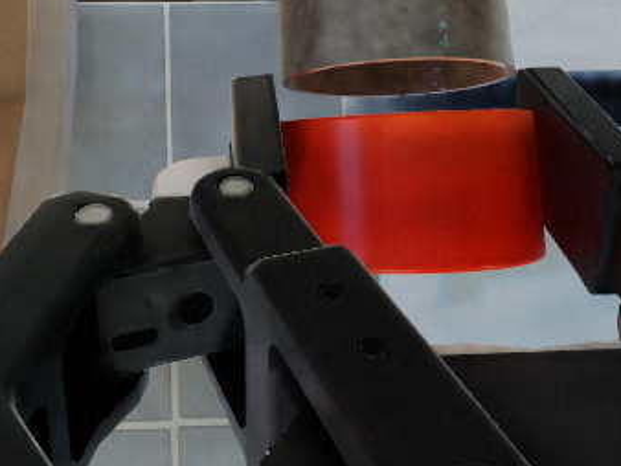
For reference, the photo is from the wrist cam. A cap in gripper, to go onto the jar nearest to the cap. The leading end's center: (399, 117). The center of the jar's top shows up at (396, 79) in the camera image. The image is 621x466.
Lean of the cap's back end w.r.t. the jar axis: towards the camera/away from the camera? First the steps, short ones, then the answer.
If it were straight, the cap would be seen about 83° from end-on
It's seen about 88° from end-on
Its back end leans 88 - 83 = 5° away from the camera, so its leading end points towards the camera
=> away
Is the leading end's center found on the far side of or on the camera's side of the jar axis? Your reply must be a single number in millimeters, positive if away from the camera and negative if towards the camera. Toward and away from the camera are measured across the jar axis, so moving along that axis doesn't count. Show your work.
Leading end at (399, 117), jar at (396, 79)
Gap along the axis ≈ 5.5 mm
Pushed straight on, it lands at (396, 85)
Its miss has a component of 5.6 px away from the camera
Scale that way ≈ 0.95 px/mm
Offset = 5.6 / 0.95 = 5.9 mm
=> +5.9
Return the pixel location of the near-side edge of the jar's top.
(394, 58)
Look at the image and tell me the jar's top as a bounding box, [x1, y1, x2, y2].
[282, 57, 515, 97]
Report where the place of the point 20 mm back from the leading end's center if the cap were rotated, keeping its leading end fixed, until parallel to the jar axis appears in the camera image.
(408, 238)
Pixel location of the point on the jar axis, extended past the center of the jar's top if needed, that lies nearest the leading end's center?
(398, 112)
